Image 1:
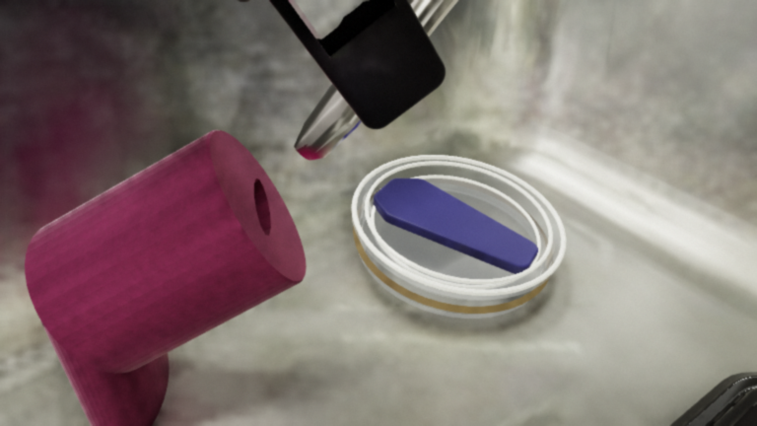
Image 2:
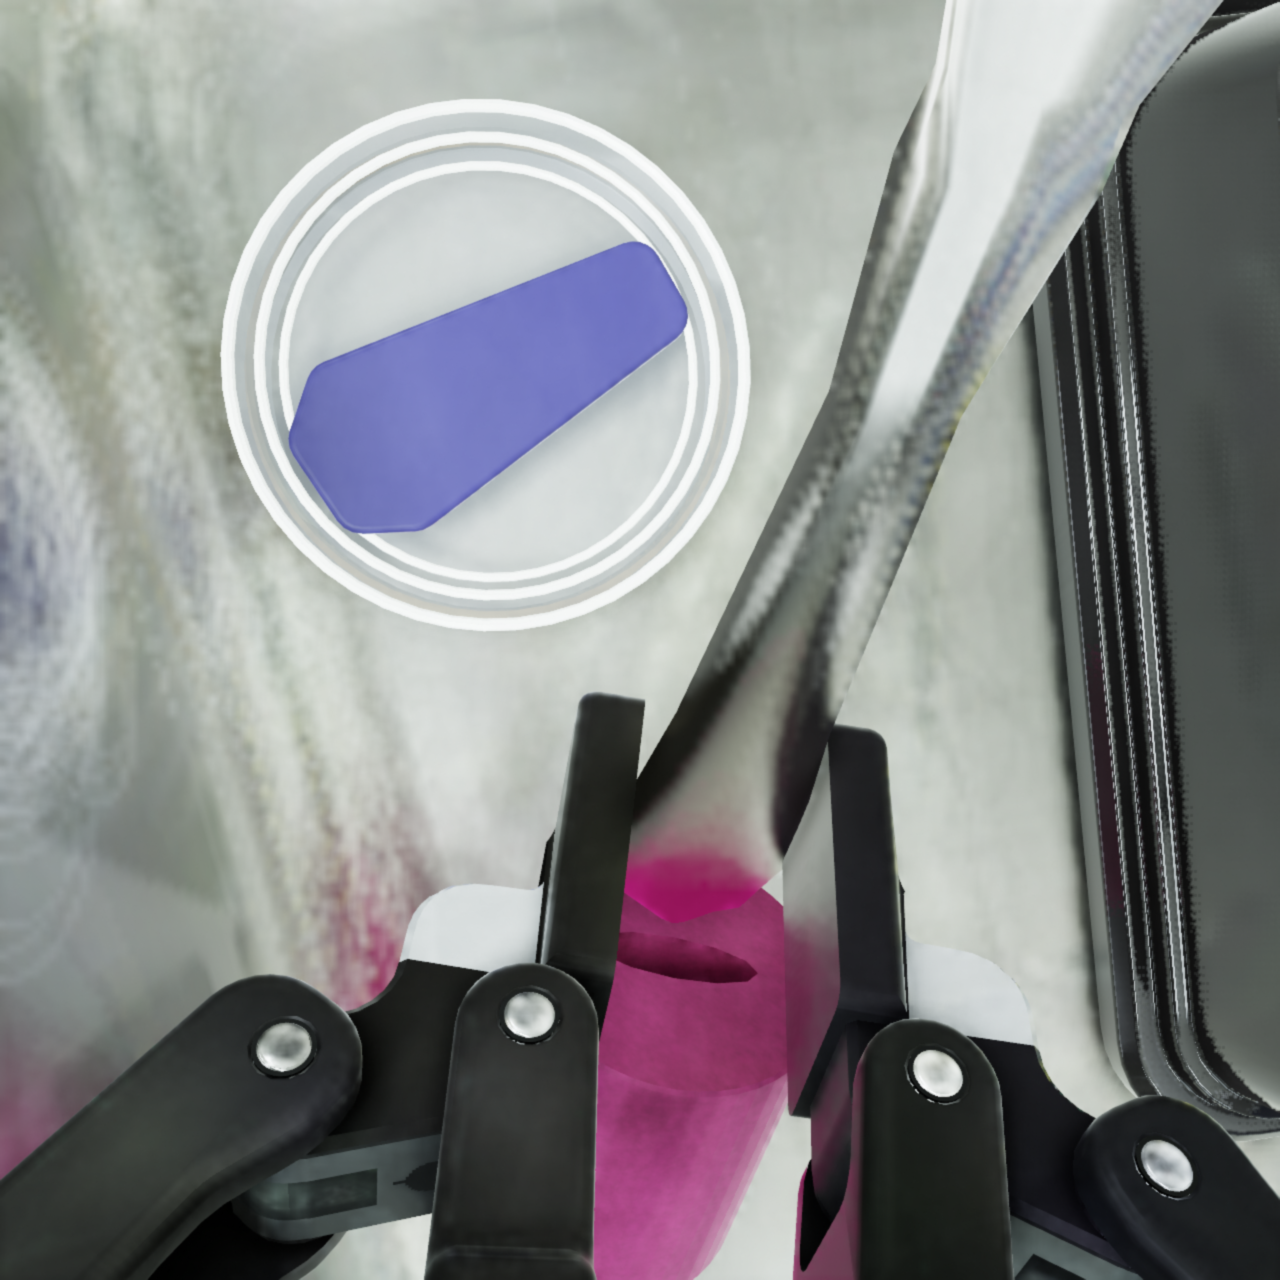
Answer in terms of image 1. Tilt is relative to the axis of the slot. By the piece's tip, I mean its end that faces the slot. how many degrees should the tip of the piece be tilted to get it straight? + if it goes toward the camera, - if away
+10°
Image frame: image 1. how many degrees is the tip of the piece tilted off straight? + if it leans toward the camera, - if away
-10°
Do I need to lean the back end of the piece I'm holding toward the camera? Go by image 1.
No.
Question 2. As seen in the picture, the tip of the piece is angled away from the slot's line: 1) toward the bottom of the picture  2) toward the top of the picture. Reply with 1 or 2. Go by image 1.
1
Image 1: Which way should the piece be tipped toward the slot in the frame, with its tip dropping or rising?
rising
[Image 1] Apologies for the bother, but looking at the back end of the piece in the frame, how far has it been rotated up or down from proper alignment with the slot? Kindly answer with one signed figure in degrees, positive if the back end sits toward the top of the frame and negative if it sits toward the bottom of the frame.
+19°
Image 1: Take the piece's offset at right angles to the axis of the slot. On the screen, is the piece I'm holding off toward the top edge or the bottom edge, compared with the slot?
top
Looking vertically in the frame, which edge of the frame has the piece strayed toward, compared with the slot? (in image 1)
The top edge
